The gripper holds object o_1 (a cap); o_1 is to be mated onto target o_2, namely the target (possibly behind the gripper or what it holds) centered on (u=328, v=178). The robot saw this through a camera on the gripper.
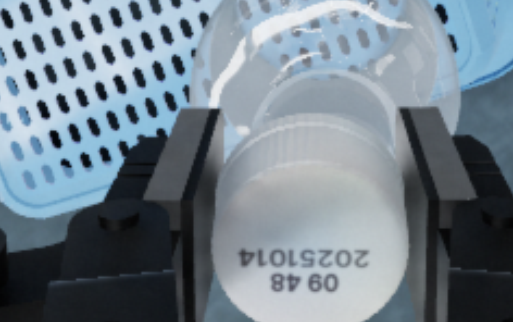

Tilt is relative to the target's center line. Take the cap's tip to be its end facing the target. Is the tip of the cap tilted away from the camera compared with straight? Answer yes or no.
no
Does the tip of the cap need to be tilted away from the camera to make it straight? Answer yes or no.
yes
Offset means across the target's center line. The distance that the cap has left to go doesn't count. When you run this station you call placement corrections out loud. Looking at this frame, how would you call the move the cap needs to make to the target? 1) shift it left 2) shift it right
2
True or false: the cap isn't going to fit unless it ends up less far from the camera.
False
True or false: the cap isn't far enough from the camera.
True
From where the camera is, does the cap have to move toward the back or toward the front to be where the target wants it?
back
